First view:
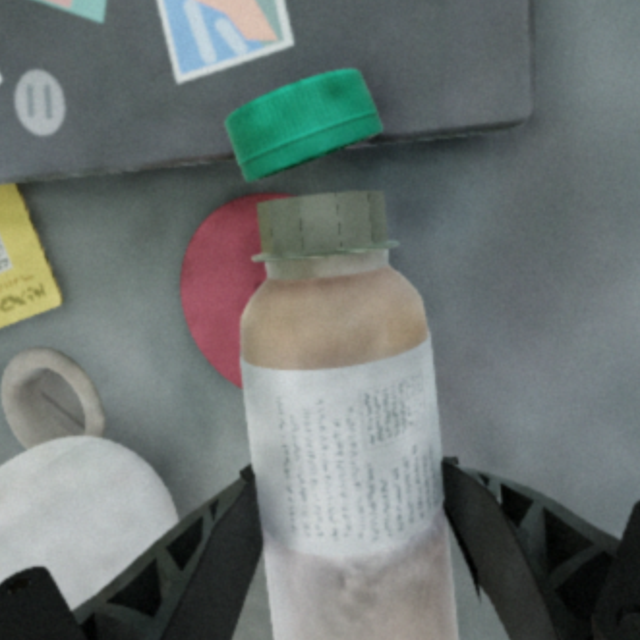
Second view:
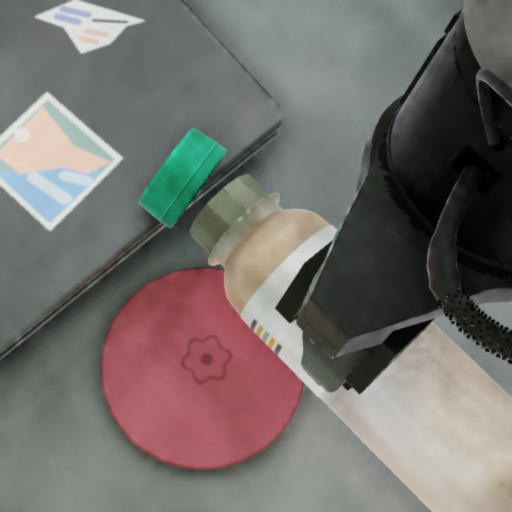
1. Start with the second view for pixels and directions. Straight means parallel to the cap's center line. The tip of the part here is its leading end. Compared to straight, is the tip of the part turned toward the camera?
No

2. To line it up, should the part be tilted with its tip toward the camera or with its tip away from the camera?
Tilt it 15° with its tip toward the camera.

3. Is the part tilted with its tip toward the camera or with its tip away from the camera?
It's tilted 15° with its tip away from the camera.

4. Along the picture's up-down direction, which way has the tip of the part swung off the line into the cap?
Upward

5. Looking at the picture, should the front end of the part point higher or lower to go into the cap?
lower

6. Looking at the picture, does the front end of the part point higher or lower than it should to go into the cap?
higher

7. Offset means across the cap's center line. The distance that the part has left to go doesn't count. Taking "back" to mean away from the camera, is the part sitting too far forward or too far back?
too far forward
